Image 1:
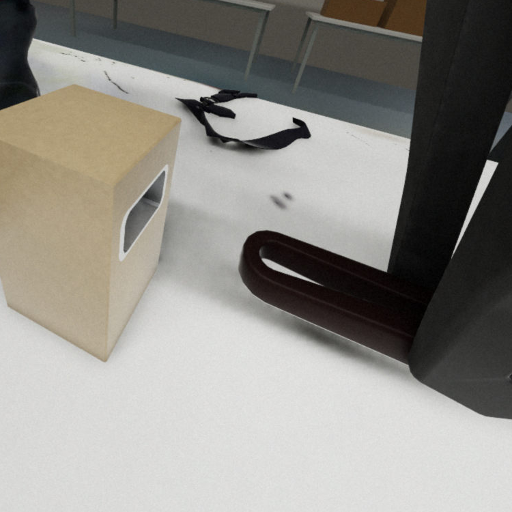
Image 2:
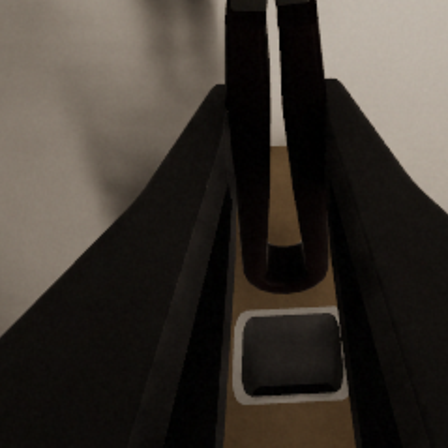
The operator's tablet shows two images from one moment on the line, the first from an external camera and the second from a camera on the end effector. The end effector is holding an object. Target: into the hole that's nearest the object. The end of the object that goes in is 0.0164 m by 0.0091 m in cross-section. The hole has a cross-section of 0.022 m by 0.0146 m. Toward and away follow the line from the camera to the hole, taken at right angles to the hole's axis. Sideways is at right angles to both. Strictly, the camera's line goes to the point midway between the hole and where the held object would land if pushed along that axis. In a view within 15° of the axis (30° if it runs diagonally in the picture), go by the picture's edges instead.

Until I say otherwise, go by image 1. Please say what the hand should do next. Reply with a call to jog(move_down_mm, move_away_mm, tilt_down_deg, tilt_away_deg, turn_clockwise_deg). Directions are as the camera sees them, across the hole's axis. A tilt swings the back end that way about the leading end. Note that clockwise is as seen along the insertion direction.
jog(-1.0, -1.7, 1, 0, 0)
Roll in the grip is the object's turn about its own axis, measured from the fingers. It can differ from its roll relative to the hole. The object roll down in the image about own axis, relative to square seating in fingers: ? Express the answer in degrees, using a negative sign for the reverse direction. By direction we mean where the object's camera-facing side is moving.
0
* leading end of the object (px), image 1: (240, 252)
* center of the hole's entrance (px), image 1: (146, 208)
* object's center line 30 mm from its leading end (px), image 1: (363, 301)
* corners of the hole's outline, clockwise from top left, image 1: (166, 167), (161, 203), (122, 257), (125, 216)
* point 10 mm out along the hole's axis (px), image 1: (179, 222)
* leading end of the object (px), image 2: (287, 275)
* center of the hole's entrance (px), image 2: (291, 352)
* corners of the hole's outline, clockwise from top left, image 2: (243, 317), (338, 312), (345, 392), (240, 397)
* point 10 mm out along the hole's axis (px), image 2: (290, 330)
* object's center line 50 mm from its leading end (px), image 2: (277, 111)
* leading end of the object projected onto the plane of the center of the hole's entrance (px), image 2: (290, 342)
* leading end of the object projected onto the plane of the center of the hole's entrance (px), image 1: (146, 212)
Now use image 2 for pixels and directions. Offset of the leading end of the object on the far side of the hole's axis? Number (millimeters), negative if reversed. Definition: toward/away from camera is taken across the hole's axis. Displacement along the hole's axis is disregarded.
+1.9
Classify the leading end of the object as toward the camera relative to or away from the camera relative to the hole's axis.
away
